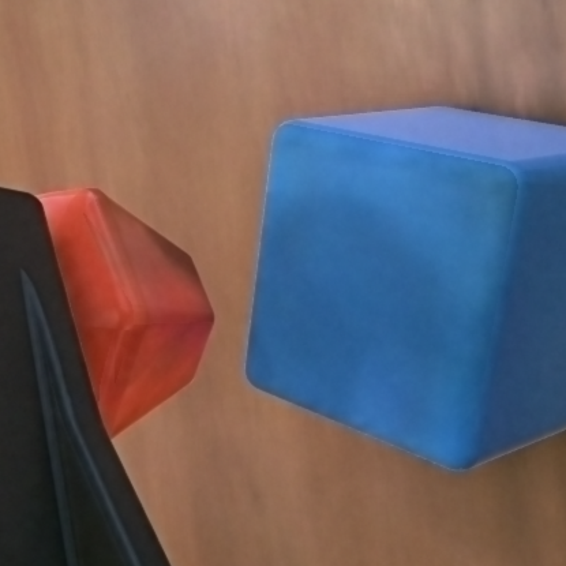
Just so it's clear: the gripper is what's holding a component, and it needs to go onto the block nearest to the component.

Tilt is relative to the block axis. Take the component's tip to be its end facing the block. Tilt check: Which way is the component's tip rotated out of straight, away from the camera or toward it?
The tip is rotated 6° toward the camera.

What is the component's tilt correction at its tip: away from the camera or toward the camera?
The tip needs 6° away from the camera.

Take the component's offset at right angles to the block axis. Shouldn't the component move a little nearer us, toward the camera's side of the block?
Yes

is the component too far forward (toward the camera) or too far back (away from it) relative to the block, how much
too far back, 18.5 mm

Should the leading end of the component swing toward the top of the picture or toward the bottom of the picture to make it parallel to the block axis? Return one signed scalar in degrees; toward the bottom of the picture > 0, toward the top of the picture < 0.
-10

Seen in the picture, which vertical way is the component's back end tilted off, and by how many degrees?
Up, 10°
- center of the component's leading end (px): (170, 318)
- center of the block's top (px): (361, 289)
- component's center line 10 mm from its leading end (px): (93, 318)
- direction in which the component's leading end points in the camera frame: [0.87, 0.04, 0.49]
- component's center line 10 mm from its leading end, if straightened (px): (103, 333)
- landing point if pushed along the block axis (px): (224, 306)
